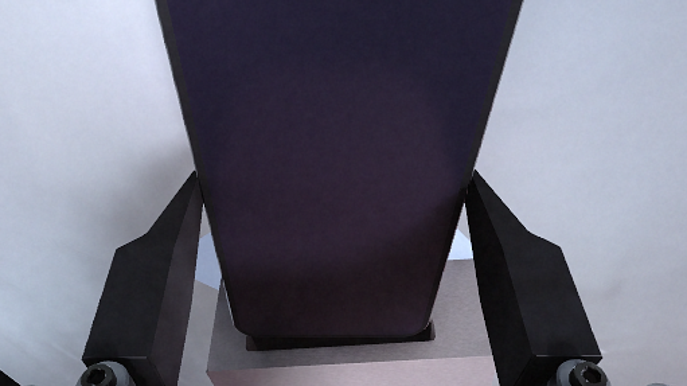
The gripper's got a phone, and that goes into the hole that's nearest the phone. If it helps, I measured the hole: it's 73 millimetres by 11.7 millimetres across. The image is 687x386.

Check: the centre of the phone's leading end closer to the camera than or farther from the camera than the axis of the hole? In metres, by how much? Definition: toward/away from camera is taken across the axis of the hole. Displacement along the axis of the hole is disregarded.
0.0024 m closer
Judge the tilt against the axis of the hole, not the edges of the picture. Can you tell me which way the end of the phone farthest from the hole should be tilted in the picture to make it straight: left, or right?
Left
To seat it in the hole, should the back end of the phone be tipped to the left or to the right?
left
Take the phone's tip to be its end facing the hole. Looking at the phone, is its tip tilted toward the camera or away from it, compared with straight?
away
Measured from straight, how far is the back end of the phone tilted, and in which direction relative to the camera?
2°, toward the camera
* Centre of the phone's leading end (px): [330, 329]
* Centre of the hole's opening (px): [338, 333]
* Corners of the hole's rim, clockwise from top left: [247, 325], [432, 314], [436, 340], [244, 351]
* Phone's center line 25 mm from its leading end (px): [331, 290]
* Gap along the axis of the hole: 0.0076 m
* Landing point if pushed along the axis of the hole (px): [332, 339]
